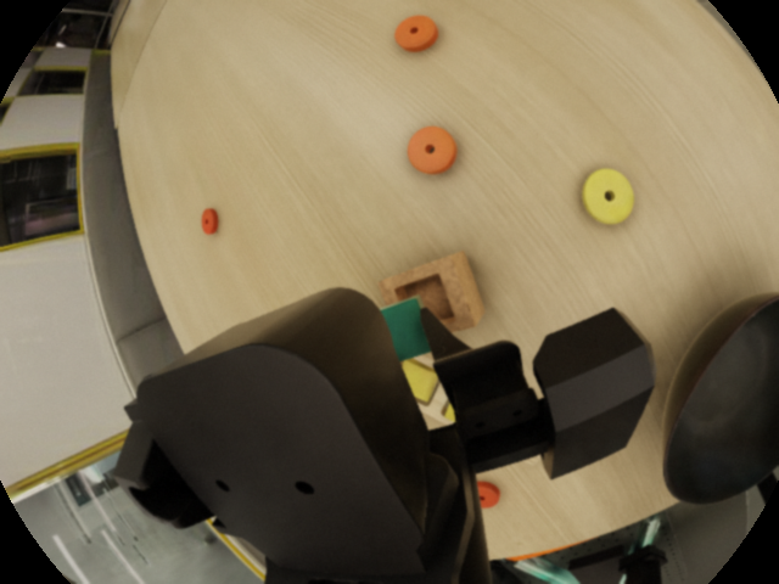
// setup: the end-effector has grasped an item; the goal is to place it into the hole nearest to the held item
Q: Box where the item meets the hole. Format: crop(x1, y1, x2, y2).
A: crop(330, 230, 480, 380)
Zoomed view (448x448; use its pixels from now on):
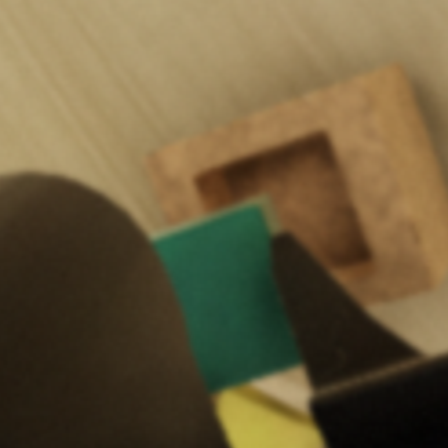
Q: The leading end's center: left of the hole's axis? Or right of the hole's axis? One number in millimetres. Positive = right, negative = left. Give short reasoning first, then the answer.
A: Leading end at [221, 287], hole at [282, 223]
Gap along the axis ≈ 18.8 mm
Pushed straight in, it lands at [255, 262]
Its miss has a component of 26.1 px left
Scale that way ≈ 4.05 px/mm
Offset = 26.1 / 4.05 = 6.4 mm
Final answer: -6.4
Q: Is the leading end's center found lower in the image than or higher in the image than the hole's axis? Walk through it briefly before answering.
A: Leading end at [221, 287], hole at [282, 223]
Gap along the axis ≈ 18.8 mm
Pushed straight in, it lands at [255, 262]
Its miss has a component of 42.7 px down in the image
Scale that way ≈ 4.12 px/mm
Offset = 42.7 / 4.12 = 10.4 mm
Final answer: Lower
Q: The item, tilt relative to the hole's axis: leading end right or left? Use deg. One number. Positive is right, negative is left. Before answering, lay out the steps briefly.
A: Leading end at [221, 287]
20 mm back along its center line: [207, 307]
If it were straight, that would be at [178, 319]
The difference has a component of 26.7 px right
At about 4.66 px/mm, that's 26.7 / 4.66 = 5.7 mm
Its back end leans asin(5.7 / 20) = 17° that way, so its leading end points left
Final answer: -17
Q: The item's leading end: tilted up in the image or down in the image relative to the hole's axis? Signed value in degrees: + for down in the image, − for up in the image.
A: 9
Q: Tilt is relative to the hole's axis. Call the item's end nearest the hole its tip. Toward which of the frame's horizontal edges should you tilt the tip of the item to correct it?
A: Toward the top edge
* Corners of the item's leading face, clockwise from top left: [124, 243], [269, 191], [319, 331], [175, 377]
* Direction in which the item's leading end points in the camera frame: [0.18, -0.08, 0.98]
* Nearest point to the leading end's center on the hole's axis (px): [249, 246]
